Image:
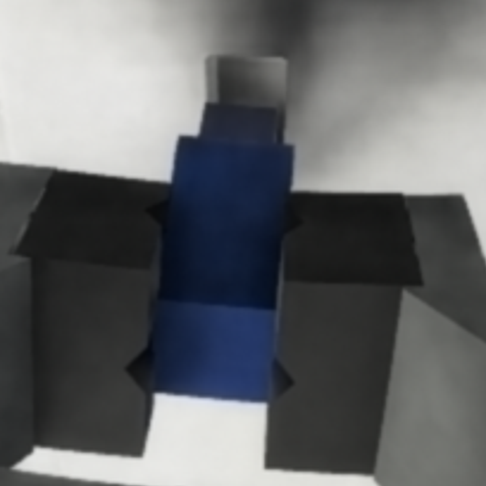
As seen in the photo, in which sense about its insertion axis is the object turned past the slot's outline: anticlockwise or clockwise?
clockwise

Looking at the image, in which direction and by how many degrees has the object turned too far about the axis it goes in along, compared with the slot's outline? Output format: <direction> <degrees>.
clockwise 3.8

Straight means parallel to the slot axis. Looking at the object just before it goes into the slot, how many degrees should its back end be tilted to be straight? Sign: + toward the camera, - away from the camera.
-16.0°

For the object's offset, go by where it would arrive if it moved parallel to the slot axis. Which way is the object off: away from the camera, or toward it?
away

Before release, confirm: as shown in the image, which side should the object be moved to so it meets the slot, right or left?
Right
